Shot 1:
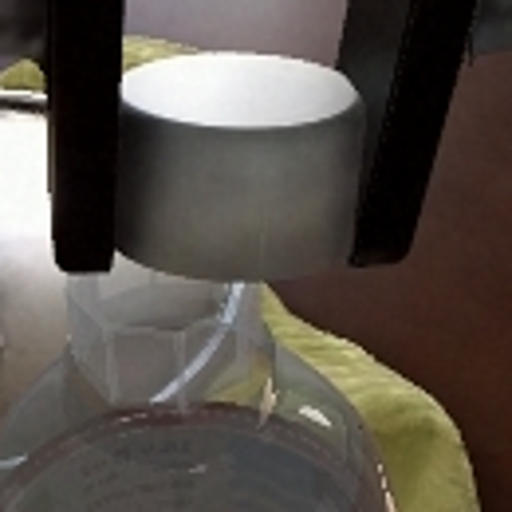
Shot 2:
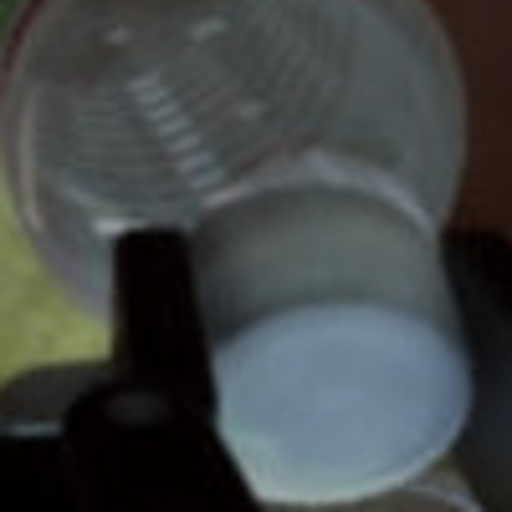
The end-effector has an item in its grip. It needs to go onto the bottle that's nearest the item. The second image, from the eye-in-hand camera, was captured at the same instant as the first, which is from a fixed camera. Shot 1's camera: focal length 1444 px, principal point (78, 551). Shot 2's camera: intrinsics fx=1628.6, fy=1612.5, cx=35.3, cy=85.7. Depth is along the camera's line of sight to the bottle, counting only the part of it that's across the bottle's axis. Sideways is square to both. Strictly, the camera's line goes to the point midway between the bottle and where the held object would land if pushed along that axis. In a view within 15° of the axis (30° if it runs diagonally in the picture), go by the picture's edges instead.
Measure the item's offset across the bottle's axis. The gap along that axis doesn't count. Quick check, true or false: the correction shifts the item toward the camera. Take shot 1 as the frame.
False
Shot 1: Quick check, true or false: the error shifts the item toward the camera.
True
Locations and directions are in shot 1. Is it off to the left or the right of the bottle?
right
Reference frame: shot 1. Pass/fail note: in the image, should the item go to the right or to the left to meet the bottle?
To the left
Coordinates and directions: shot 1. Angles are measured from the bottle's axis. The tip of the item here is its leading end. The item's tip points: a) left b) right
a
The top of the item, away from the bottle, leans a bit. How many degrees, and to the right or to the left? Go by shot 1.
5° to the right
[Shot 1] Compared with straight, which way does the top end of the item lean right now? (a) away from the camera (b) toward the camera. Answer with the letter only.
a
